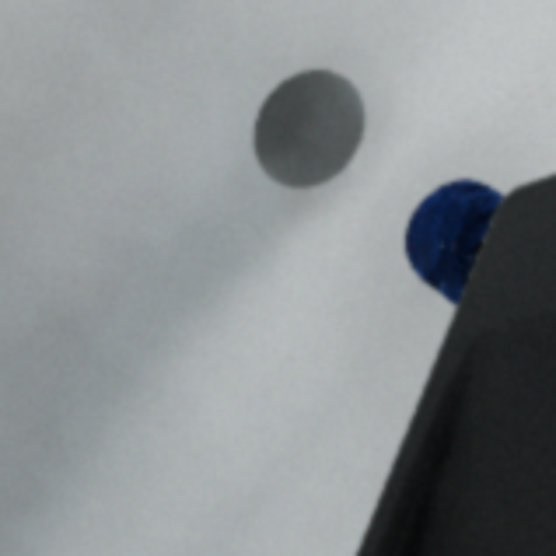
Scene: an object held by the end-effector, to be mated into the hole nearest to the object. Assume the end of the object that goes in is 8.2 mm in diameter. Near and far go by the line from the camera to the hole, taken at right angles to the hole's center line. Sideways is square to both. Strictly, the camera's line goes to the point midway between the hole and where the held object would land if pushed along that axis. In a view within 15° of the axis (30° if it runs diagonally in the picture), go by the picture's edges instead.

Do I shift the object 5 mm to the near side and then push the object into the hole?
Not yet. Tilt the object's back end 8.0 degrees to the far side, pivoting on its leading end. Then make that move, and slide it straight in.
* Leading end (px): [454, 232]
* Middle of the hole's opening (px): [310, 129]
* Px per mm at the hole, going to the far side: 11.3
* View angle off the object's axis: 30.7 degrees
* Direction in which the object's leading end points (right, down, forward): [-0.46, -0.28, 0.85]

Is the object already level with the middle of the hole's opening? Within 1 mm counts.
No
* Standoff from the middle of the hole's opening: 14 mm
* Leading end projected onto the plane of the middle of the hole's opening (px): [355, 164]
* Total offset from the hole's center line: 5 mm
